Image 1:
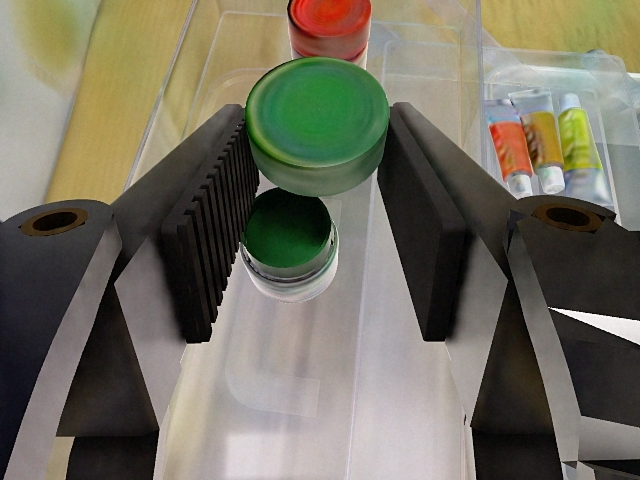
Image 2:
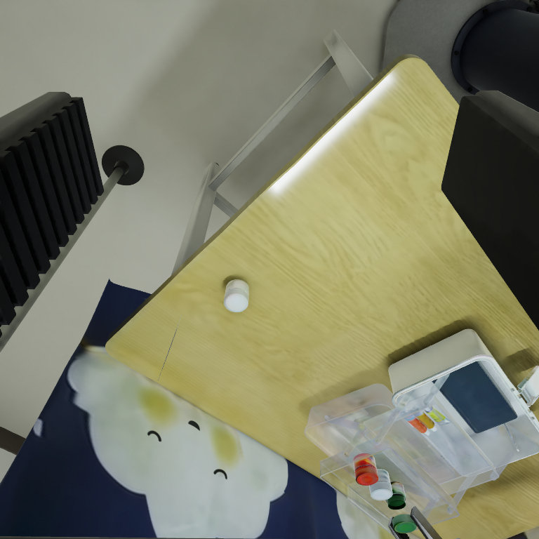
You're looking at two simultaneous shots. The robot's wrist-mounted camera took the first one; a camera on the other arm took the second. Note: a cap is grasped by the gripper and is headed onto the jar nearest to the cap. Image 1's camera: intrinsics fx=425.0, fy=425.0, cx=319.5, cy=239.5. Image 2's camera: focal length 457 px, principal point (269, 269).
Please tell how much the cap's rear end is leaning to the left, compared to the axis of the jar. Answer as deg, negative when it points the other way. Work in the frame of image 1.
0
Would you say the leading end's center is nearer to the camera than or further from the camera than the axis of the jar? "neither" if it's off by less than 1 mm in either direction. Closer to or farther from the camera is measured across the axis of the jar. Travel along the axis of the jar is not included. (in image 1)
Further
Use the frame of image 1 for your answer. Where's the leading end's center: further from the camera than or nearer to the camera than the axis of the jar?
Further
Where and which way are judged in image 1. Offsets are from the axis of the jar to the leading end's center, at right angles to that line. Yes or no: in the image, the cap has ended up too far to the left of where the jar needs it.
No
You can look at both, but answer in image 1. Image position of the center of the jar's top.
(285, 225)
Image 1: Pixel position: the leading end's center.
(317, 140)
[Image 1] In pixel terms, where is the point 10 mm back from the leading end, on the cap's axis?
(316, 112)
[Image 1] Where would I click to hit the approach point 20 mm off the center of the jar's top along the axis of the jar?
(278, 191)
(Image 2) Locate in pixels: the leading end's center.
(403, 519)
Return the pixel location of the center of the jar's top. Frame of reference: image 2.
(396, 505)
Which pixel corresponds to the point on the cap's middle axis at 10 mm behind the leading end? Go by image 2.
(404, 526)
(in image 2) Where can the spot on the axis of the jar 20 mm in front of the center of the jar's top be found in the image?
(399, 518)
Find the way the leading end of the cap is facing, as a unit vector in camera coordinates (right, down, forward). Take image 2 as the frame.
[0.02, -0.56, 0.83]
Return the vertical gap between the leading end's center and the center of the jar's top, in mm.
29.4 mm
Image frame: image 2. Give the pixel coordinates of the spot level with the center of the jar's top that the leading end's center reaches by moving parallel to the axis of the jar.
(399, 500)
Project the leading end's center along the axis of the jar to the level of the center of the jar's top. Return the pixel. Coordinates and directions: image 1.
(320, 198)
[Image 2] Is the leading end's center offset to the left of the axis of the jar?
No
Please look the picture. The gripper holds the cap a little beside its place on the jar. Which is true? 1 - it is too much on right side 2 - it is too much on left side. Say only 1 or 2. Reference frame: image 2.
1
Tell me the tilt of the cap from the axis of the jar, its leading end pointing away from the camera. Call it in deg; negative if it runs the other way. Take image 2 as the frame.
1
